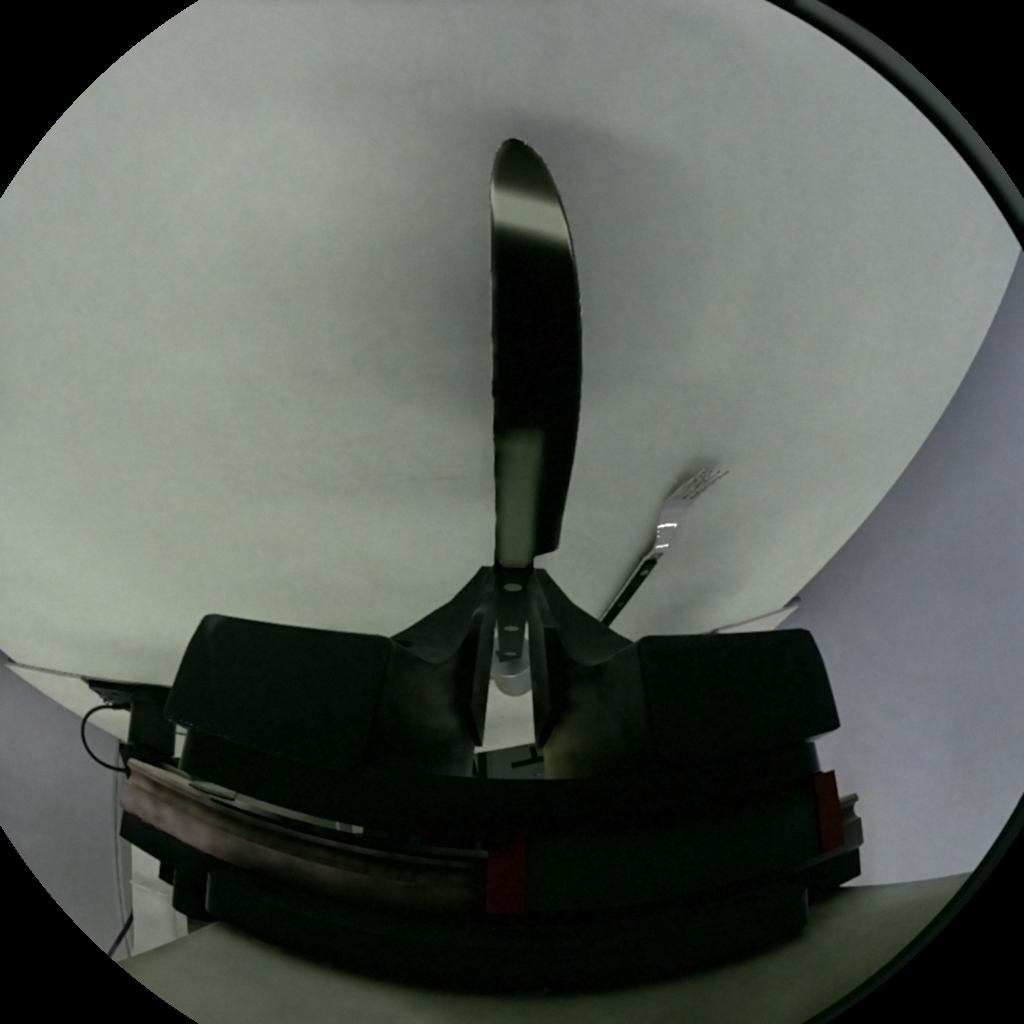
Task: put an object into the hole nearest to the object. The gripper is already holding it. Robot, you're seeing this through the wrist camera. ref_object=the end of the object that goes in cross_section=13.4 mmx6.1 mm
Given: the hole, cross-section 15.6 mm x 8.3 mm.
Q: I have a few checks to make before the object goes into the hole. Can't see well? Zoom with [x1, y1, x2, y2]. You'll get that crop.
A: [460, 600, 560, 700]
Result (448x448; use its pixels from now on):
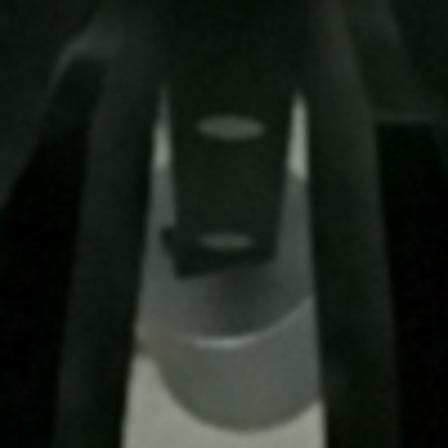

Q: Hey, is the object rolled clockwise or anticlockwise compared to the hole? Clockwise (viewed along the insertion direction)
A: Clockwise

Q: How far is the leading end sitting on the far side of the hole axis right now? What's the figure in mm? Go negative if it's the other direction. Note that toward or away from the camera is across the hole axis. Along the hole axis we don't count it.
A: -1.6

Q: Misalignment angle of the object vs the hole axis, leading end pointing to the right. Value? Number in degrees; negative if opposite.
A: -4.1

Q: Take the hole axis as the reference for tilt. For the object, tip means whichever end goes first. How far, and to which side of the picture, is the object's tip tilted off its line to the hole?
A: 4.1° to the left

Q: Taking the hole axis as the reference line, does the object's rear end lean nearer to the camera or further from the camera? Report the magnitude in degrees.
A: Nearer, 7.7 degrees

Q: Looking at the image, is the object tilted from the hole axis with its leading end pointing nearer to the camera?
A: No

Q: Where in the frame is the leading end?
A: [226, 246]

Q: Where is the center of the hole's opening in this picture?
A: [221, 242]

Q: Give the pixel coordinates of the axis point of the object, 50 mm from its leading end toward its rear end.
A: [232, 127]

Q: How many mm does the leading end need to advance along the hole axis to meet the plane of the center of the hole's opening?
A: 2.2 mm

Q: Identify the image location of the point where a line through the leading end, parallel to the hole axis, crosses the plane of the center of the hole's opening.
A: [227, 252]

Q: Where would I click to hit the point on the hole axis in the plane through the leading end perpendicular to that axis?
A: [219, 236]

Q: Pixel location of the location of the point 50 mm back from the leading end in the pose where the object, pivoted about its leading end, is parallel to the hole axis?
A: [185, 78]
